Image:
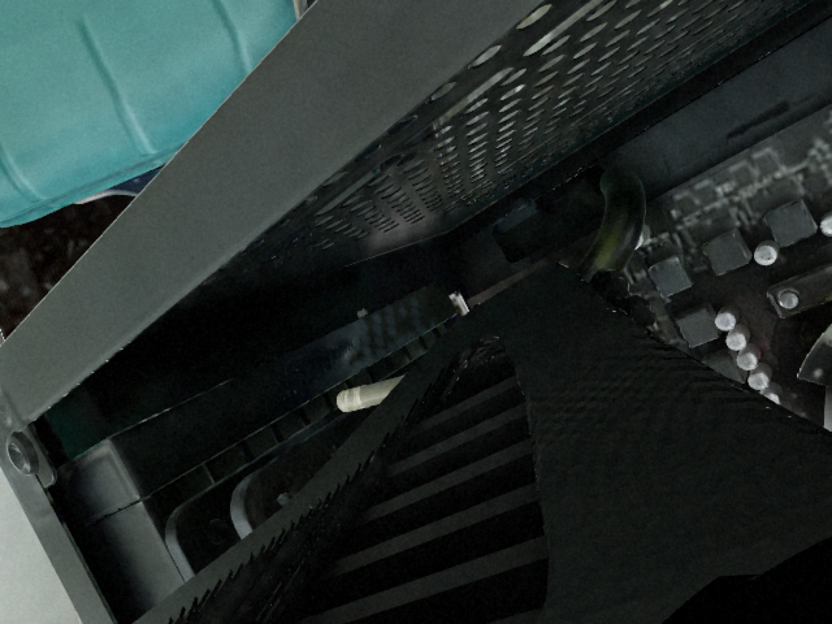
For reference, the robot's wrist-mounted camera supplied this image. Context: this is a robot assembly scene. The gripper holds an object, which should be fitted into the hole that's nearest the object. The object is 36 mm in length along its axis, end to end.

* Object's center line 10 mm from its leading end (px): (379, 392)
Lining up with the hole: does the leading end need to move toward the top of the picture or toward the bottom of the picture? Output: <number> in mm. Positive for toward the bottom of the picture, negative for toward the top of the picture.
11.6
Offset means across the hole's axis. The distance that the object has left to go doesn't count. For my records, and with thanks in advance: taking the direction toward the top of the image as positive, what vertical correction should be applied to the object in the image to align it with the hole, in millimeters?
-11.6 mm
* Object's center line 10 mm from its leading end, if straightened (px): (386, 380)
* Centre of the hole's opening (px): (286, 507)
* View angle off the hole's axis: 37°
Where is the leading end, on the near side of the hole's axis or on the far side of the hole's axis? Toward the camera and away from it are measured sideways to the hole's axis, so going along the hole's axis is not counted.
Far side
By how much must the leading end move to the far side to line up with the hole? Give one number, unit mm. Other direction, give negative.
-9.3
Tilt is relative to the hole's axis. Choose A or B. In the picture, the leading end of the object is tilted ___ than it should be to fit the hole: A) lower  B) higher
B
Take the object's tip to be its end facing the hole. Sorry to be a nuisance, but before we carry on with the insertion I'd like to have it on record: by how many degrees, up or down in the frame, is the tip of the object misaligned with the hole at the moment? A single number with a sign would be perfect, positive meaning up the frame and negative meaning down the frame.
+8°
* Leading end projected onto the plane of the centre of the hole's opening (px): (302, 422)
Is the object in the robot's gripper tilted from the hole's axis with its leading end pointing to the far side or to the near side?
Far side
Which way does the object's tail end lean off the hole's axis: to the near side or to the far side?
Near side
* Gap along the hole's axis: 11.1 mm
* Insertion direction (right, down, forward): [-0.71, 0.40, 0.58]
